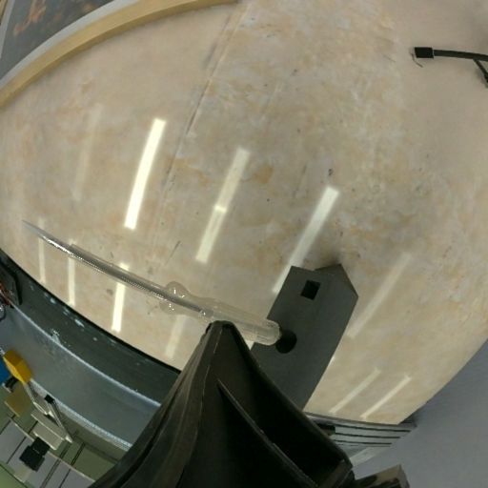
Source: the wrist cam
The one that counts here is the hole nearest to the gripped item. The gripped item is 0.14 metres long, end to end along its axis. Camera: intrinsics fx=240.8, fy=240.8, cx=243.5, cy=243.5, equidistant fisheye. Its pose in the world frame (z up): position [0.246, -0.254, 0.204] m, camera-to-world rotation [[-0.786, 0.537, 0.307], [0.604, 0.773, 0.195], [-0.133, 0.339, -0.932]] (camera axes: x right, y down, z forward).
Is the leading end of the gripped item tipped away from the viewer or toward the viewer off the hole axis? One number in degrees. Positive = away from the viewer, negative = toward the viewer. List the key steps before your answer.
If it were straight, the gripped item would be seen about 40° from end-on
It's seen about 39° from end-on
Its back end leans 40 - 39 = 1° toward the viewer, so its leading end points away from the viewer
Final answer: 1
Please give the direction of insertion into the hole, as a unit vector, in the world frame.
[-0.13, 0.89, -0.43]
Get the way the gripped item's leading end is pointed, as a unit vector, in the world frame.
[-0.13, 0.88, -0.47]
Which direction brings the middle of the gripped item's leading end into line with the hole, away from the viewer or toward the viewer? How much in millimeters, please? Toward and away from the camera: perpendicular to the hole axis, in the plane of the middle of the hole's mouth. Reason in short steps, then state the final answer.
Leading end at x=276, y=335, hole at x=285, y=341
Gap along the axis ≈ 5.6 mm
Pushed straight in, it lands at x=281, y=337
Its miss has a component of 5.3 px away from the viewer
Scale that way ≈ 1.26 px/mm
Offset = 5.3 / 1.26 = 4.2 mm
Final answer: 4.2 mm toward
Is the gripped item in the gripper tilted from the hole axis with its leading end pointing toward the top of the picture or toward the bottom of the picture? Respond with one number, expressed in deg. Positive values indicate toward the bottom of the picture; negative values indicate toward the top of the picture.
-2
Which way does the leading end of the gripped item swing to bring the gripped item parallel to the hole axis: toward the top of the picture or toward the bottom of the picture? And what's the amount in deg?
2° down
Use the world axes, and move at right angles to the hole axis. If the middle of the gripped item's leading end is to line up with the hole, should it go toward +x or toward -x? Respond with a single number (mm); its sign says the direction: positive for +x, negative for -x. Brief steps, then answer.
Move toward the bottom of the picture ≈ 1.7 mm, along [0.66, 0.40, 0.63]
Move away from the viewer ≈ -4.2 mm, along [0.74, -0.21, -0.64]
x: 1.7 × 0.66 + -4.2 × 0.74 = -2.0 mm
Final answer: -2.0
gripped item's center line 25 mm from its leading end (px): x=247, y=326
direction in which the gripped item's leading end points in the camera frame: [0.69, 0.45, 0.56]
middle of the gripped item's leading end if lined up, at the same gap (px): x=280, y=339
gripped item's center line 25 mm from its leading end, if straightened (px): x=247, y=324
